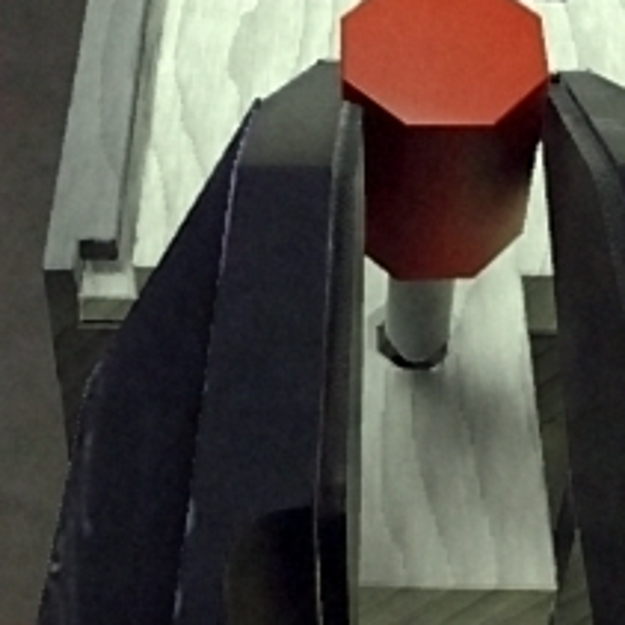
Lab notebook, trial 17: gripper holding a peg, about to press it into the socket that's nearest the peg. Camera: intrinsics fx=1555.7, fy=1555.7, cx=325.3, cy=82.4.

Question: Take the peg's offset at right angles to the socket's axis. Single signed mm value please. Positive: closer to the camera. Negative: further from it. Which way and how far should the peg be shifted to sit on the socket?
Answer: -3
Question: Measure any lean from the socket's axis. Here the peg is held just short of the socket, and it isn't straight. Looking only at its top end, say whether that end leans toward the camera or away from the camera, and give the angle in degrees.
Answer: Toward the camera, 8.5°
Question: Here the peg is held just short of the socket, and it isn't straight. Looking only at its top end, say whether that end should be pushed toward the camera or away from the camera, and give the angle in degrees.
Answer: Away from the camera, 8.5°
